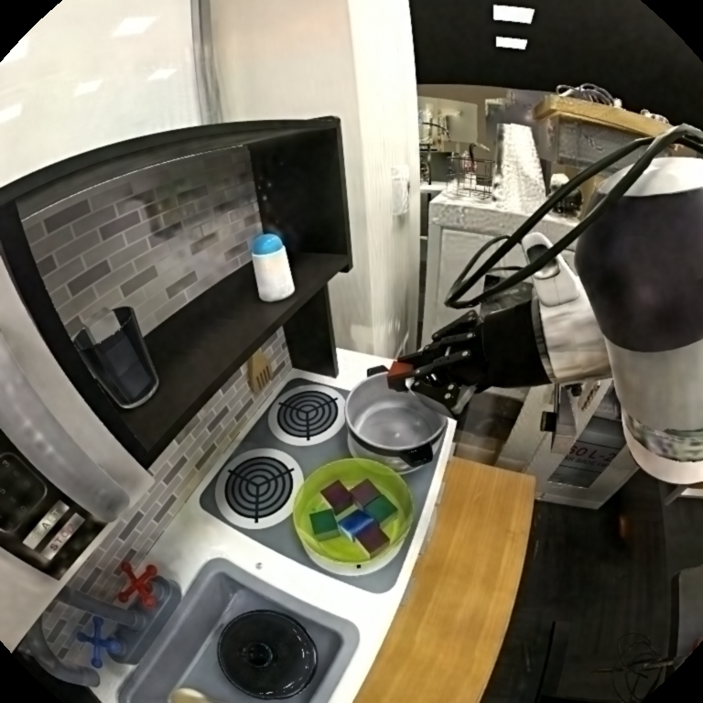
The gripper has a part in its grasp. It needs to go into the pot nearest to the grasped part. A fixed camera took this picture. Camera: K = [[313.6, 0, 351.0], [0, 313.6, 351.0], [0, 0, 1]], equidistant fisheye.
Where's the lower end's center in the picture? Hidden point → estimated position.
[401, 383]

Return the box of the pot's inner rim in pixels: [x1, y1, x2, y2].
[347, 372, 445, 446]

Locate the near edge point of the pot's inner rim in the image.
[394, 446]

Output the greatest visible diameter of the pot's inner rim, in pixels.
99 px

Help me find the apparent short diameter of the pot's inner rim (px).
74 px

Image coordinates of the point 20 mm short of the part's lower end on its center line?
[400, 372]

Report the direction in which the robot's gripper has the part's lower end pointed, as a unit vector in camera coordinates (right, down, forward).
[0.19, 0.69, 0.70]

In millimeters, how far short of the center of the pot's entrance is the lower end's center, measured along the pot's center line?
15.6 mm

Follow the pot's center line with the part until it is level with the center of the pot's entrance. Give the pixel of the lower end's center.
[401, 392]

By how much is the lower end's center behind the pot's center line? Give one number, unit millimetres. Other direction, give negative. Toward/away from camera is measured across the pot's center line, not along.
+22.6

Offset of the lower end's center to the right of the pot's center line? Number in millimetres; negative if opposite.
+4.8

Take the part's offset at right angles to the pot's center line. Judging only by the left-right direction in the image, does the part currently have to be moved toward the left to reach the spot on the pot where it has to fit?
Yes

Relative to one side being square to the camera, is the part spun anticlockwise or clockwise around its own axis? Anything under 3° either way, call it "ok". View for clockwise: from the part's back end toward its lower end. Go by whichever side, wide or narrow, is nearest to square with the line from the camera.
clockwise

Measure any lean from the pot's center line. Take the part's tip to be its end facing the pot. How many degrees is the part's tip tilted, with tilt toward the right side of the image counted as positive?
5°
